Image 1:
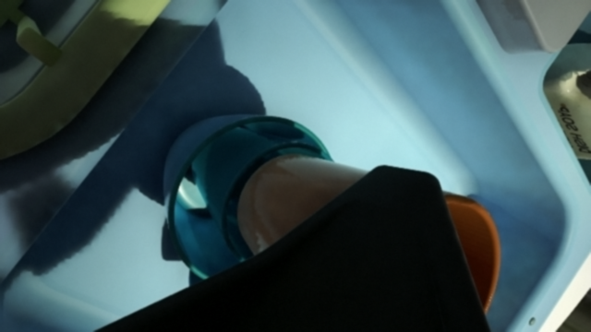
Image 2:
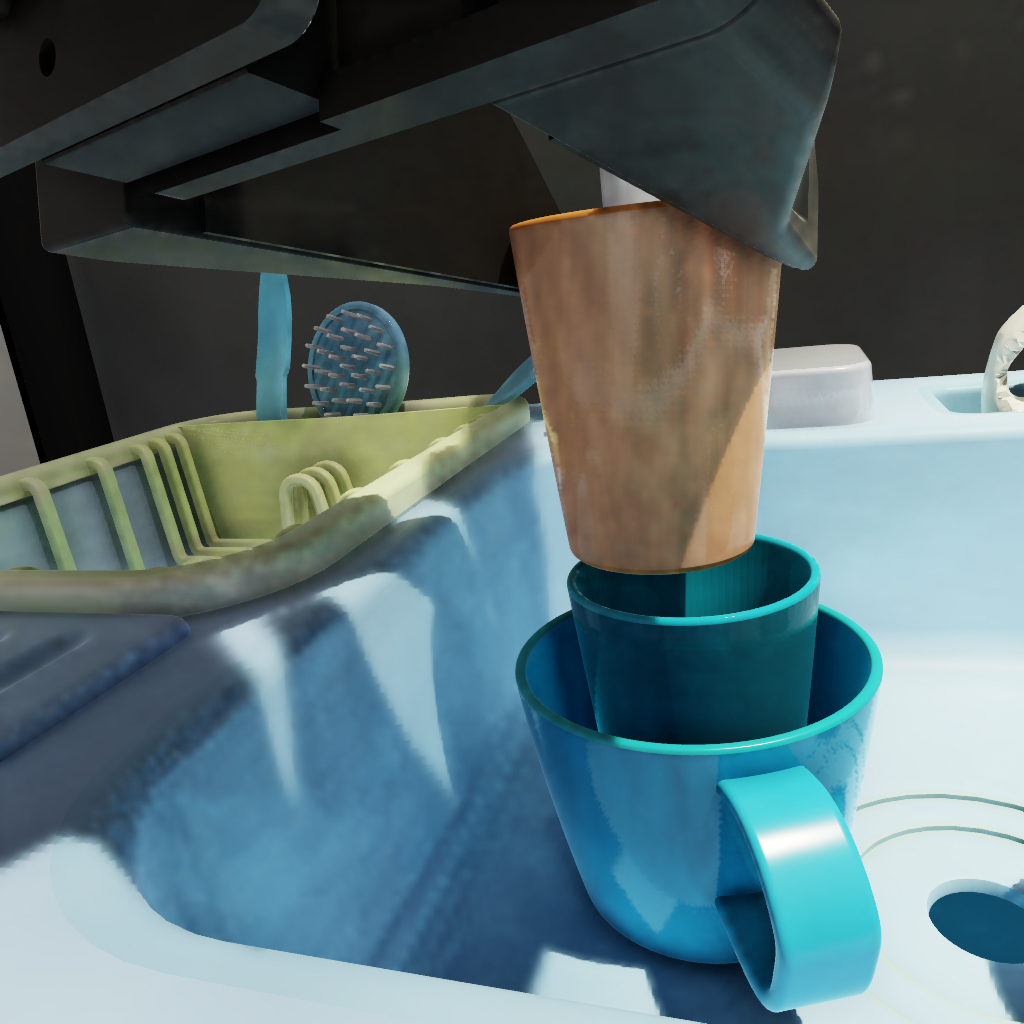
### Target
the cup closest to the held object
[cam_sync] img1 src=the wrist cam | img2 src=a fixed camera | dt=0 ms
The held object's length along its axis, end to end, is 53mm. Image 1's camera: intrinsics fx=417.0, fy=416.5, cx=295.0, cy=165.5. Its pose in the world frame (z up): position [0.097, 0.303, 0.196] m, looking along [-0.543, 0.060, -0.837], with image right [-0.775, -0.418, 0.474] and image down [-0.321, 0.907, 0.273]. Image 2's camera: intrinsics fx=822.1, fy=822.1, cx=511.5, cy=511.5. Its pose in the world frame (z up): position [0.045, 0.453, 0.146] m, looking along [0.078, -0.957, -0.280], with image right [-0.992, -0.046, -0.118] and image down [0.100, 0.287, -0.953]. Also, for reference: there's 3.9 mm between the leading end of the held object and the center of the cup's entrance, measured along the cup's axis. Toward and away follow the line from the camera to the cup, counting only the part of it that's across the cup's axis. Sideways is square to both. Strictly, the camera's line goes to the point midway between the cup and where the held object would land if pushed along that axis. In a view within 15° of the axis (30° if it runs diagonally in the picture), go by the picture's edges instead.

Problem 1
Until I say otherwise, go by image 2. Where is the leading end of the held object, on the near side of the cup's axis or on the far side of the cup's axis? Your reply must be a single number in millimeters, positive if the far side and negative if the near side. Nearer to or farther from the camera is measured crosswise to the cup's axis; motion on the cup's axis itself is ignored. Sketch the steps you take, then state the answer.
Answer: Image 2: leading end at (660, 545), cup at (689, 569)
Image 1: leading end at (285, 204), cup at (288, 210)
Let g be the gap along the axis, d the offset away from image 2's camera, and s the offset to the right in image 2
s ≈ -4.5 mm
In image 2 it looks 4.1 mm out along the axis: 0.93 g + 0.36 d + 0.01 s = 4.1
In image 1 it looks -0.8 mm across the axis (down is positive): -0.99 d - 0.16 s = -0.8
Solving: g = 3.9 mm, d = 1.5 mm
Final answer: 1.5
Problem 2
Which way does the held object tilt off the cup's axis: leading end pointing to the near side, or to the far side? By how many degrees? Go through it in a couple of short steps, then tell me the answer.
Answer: If it were straight, the held object would be seen about 70° from end-on
It's seen about 72° from end-on
Its back end leans 72 - 70 = 2° to the far side, so its leading end points to the near side
Final answer: Near side, 2 degrees
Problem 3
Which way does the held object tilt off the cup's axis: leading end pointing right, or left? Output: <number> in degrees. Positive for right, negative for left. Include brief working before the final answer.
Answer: Leading end at (660, 545)
50 mm back along its center line: (644, 232)
If it were straight, that would be at (638, 232)
The difference has a component of 6.3 px right
At about 6.75 px/mm, that's 6.3 / 6.75 = 0.9 mm
Its back end leans asin(0.9 / 50) = 1° that way, so its leading end points left
Final answer: -1
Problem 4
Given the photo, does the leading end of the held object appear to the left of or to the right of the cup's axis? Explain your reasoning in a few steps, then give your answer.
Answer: Leading end at (660, 545), cup at (689, 569)
Gap along the axis ≈ 3.9 mm
Pushed straight in, it lands at (661, 567)
Its miss has a component of 27.2 px left
Scale that way ≈ 6.09 px/mm
Offset = 27.2 / 6.09 = 4.5 mm
Final answer: Left
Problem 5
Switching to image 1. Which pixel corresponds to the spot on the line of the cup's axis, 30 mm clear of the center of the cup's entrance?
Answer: (346, 256)
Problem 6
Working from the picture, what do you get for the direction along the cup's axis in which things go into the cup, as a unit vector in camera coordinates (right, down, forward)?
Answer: [-0.47, -0.27, 0.84]
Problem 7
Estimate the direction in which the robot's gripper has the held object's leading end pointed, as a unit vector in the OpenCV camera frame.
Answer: [-0.50, -0.26, 0.83]
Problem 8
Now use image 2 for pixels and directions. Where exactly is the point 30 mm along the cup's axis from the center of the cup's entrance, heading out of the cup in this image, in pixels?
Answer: (678, 389)
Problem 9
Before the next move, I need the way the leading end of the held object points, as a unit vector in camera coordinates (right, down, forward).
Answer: [0.10, 0.96, 0.26]
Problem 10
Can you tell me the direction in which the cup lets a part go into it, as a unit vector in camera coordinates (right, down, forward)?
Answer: [0.12, 0.95, 0.28]
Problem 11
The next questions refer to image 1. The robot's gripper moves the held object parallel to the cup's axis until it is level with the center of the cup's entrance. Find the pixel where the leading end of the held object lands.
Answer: (279, 200)
